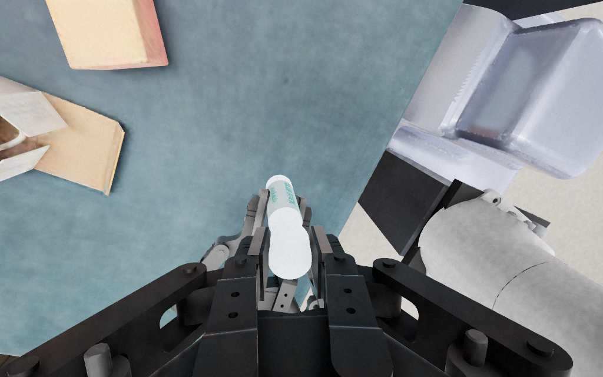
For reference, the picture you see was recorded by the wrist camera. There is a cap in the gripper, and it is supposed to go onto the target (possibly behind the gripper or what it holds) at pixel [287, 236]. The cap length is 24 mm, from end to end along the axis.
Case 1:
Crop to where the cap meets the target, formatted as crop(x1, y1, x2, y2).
crop(240, 200, 340, 300)
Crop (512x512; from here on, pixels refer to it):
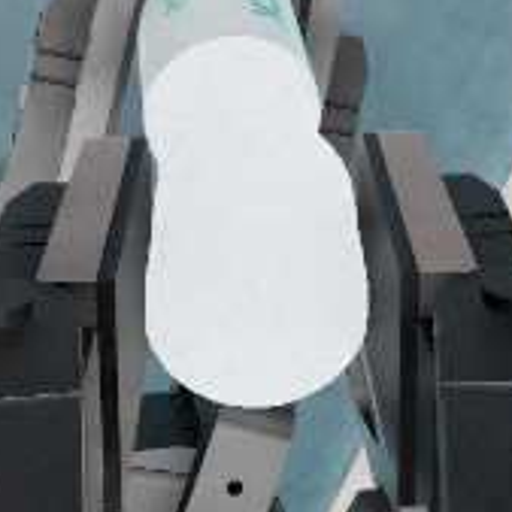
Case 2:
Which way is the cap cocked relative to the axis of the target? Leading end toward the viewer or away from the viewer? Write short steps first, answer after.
If it were straight, the cap would be seen about 33° from end-on
It's seen about 27° from end-on
Its back end leans 33 - 27 = 6° toward the viewer, so its leading end points away from the viewer
=> away
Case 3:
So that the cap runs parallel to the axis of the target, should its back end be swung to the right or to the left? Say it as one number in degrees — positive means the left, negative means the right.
-4
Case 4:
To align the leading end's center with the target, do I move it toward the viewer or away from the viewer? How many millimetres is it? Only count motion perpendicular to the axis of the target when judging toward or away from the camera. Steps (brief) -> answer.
Leading end at (254, 205), target at (245, 184)
Gap along the axis ≈ 1.9 mm
Pushed straight on, it lands at (252, 196)
Its miss has a component of 13.7 px away from the viewer
Scale that way ≈ 7.14 px/mm
Offset = 13.7 / 7.14 = 1.9 mm
=> 1.9 mm toward
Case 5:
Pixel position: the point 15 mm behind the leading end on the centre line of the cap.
(256, 268)
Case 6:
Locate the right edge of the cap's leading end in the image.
(352, 189)
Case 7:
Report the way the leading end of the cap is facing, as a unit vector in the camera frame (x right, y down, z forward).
[-0.05, -0.28, 0.96]
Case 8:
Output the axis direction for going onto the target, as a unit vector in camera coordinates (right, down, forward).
[-0.14, -0.37, 0.92]
